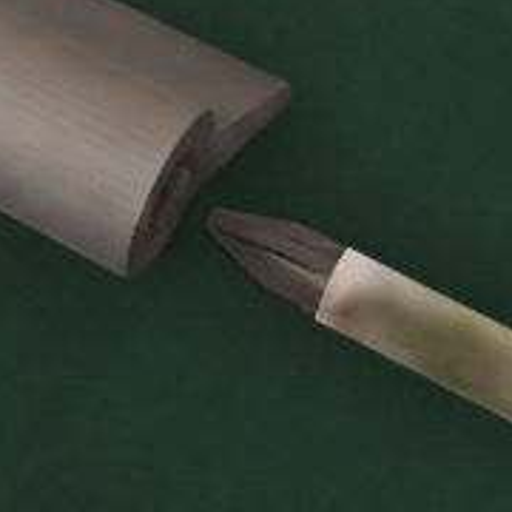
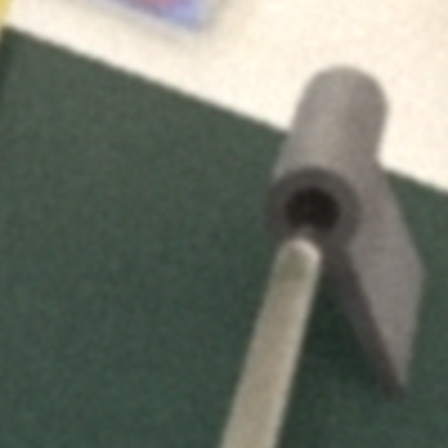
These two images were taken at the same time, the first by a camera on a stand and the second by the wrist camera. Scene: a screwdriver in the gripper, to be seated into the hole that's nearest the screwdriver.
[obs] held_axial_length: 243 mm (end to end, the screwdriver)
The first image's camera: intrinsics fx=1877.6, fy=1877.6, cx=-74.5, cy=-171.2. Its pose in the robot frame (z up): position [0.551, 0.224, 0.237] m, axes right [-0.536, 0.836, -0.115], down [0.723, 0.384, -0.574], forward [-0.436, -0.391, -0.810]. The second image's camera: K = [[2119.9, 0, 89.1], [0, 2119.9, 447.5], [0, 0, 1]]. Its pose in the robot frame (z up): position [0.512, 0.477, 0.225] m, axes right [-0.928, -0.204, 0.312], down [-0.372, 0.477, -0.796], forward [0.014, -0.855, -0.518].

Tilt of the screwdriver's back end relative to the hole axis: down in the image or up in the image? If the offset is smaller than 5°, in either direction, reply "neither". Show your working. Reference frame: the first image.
Leading end at [209, 220]
20 mm back along its center line: [463, 347]
If it were straight, that would be at [460, 351]
The difference has a component of 4.8 px up in the image
At about 14.15 px/mm, that's 4.8 / 14.15 = 0.3 mm
Its back end leans asin(0.3 / 20) = 1° that way, so its leading end points down in the image
=> neither

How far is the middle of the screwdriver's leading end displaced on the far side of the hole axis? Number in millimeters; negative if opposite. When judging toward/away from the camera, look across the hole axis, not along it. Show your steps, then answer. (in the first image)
The first image: leading end at [209, 220], hole at [171, 194]
The second image: leading end at [306, 230], hole at [312, 212]
Let g be the gap along the axis, d the offset away from the first image's camera, and s the offset downward in the first image
s ≈ 0.5 mm
In the first image it looks 3.3 mm out along the axis: 0.98 g + 0.2 d = 3.3
In the second image it looks 2.7 mm out along the axis: 0.39 g + 0.89 d + 0.24 s = 2.7
Solving: g = 3.0 mm, d = 1.6 mm
=> 1.6

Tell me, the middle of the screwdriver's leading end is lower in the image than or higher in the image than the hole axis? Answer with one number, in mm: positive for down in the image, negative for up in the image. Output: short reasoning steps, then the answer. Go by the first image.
Leading end at [209, 220], hole at [171, 194]
Gap along the axis ≈ 3.1 mm
Pushed straight in, it lands at [172, 201]
Its miss has a component of 6.1 px down in the image
Scale that way ≈ 13.33 px/mm
Offset = 6.1 / 13.33 = 0.5 mm
=> 0.5

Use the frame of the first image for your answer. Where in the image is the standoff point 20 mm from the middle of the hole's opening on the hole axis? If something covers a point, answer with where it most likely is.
[421, 323]

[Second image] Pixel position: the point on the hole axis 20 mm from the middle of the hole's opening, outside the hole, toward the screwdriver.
[295, 268]

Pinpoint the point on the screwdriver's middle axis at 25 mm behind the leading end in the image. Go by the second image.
[288, 308]

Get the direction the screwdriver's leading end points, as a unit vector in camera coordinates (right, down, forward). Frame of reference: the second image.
[0.19, -0.50, 0.85]

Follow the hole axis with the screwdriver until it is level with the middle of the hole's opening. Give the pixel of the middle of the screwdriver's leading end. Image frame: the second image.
[309, 222]
